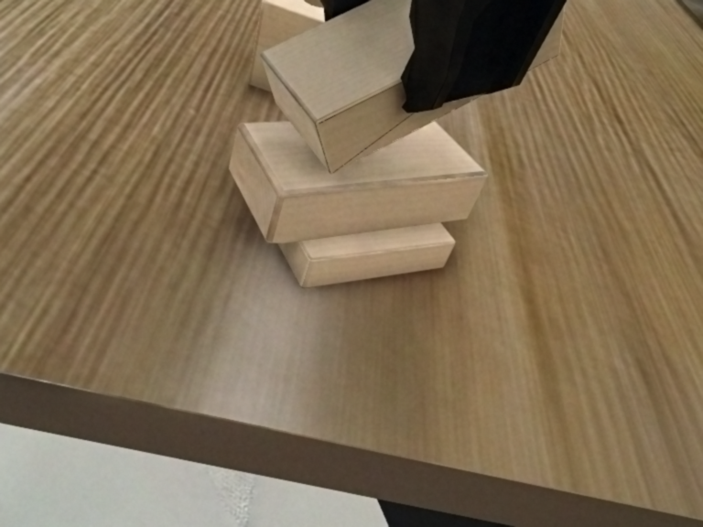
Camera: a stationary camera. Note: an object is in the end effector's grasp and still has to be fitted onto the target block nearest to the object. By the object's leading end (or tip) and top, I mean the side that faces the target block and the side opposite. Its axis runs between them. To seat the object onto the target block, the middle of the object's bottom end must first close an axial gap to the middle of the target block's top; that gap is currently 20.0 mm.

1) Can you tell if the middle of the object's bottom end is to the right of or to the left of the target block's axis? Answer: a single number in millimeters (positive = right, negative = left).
+5.6
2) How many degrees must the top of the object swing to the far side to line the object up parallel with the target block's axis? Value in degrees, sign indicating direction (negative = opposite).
+19
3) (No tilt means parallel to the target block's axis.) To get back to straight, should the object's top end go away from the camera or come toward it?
Away
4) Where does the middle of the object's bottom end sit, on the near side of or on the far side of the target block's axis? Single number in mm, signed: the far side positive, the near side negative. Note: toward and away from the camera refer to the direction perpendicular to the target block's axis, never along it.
+1.8
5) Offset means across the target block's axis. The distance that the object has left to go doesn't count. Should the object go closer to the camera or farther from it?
Closer
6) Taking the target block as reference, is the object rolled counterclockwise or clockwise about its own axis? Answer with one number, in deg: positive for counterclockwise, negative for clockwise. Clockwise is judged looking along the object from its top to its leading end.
+1
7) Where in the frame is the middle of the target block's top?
(367,148)
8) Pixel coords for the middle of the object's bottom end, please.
(414,81)
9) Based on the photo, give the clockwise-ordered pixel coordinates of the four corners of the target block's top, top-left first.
(233,120), (431,113), (491,173), (281,195)
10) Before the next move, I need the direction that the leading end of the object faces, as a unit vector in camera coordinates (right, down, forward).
[0.16, 0.56, 0.81]
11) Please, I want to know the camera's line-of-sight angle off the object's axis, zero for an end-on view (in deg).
50
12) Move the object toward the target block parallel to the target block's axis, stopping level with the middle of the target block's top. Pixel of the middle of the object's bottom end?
(389,152)
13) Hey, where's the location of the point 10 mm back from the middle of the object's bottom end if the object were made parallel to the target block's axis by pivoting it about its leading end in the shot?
(428,41)
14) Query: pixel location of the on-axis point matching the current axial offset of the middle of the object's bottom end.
(391,76)
